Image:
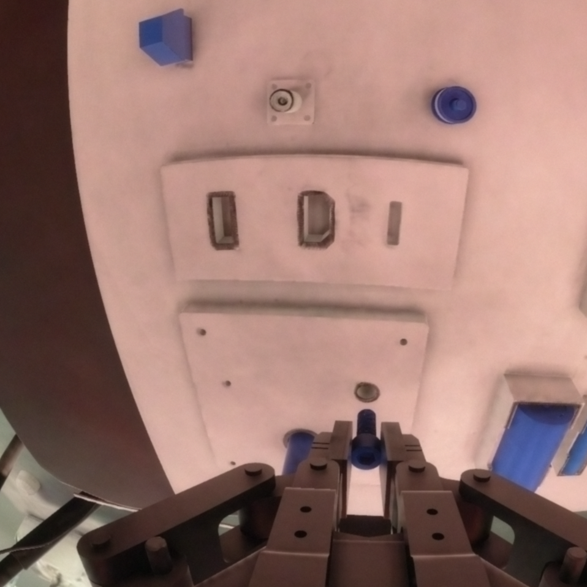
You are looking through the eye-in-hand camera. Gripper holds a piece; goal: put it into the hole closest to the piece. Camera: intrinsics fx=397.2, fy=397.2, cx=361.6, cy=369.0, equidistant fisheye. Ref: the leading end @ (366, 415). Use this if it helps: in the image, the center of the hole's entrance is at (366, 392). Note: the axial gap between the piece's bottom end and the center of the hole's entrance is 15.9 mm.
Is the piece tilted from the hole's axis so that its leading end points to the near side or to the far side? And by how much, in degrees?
Far side, 7°

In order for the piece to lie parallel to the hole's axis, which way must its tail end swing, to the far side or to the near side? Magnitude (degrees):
Far side, 7°

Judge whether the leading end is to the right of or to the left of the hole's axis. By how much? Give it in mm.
Right, 0.4 mm
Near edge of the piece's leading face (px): (366, 408)
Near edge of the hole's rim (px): (366, 385)
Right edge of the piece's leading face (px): (375, 416)
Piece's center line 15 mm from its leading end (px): (366, 437)
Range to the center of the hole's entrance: 18.7 cm
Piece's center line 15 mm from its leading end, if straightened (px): (365, 440)
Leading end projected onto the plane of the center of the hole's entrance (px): (367, 392)
